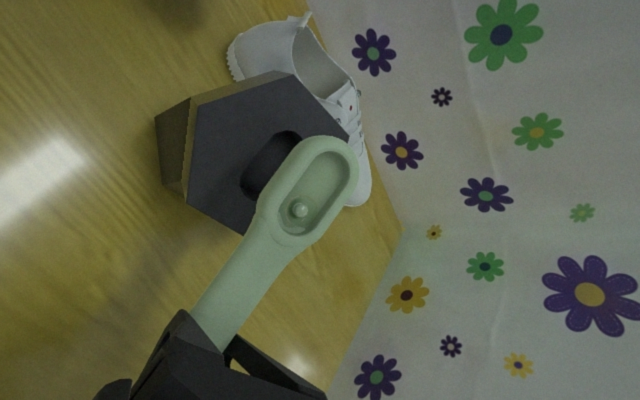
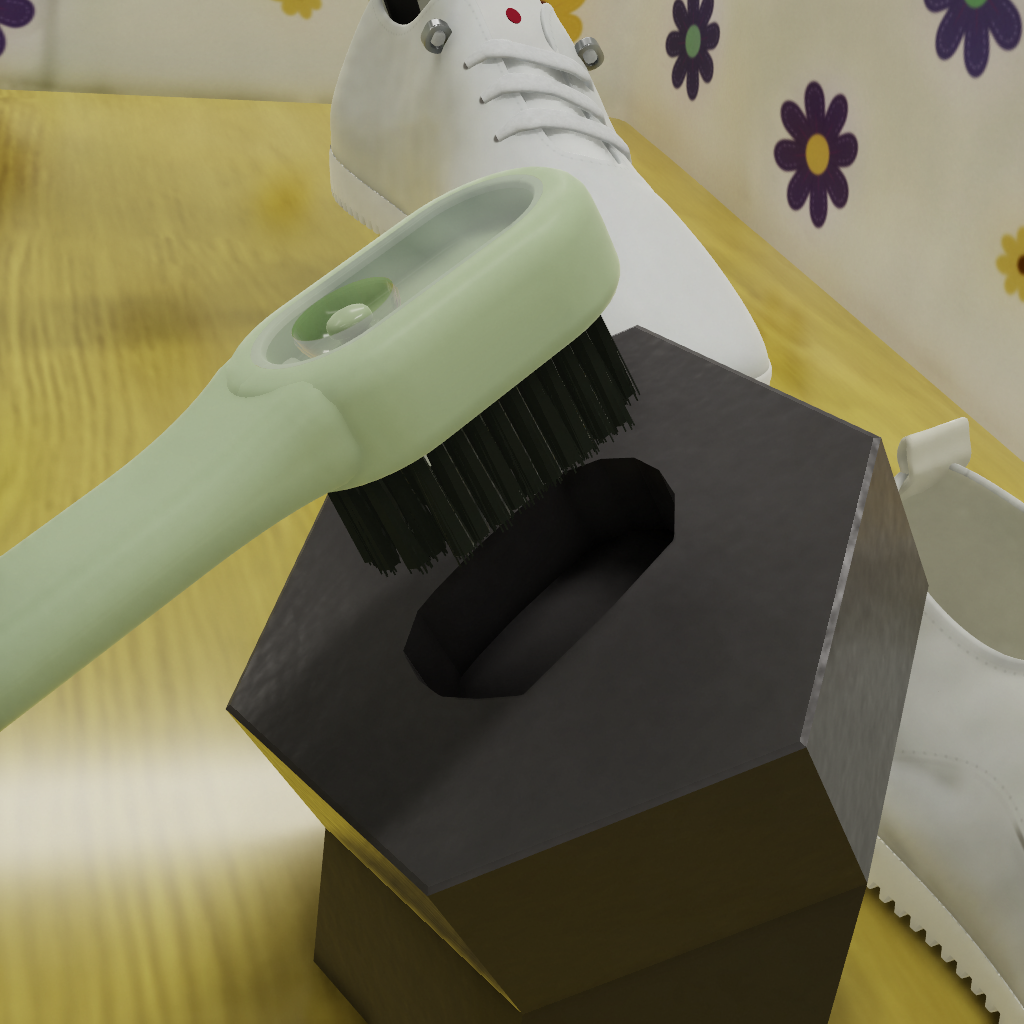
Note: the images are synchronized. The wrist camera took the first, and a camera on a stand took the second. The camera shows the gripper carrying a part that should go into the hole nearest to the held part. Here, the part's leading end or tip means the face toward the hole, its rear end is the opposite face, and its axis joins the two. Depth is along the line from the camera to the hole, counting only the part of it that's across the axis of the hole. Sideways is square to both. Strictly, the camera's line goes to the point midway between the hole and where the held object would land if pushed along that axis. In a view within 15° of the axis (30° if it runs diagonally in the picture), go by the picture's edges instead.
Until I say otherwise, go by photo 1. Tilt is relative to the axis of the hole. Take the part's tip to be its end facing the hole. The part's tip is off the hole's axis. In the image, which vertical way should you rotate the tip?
Up
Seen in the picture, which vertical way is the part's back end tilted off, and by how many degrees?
Up, 13.2°
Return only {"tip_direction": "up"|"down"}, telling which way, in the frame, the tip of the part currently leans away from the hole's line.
{"tip_direction": "down"}
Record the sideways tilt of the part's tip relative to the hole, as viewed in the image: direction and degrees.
Right, 4.1°
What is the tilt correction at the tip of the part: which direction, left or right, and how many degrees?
Left, 4.1°
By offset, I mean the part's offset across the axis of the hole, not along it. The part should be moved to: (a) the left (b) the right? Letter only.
a
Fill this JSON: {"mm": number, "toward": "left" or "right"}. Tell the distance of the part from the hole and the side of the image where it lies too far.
{"mm": 4, "toward": "right"}
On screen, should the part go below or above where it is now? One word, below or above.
above
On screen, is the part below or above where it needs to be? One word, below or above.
below
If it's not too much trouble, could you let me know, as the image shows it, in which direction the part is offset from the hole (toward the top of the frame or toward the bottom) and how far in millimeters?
Toward the bottom of the frame, 2 mm
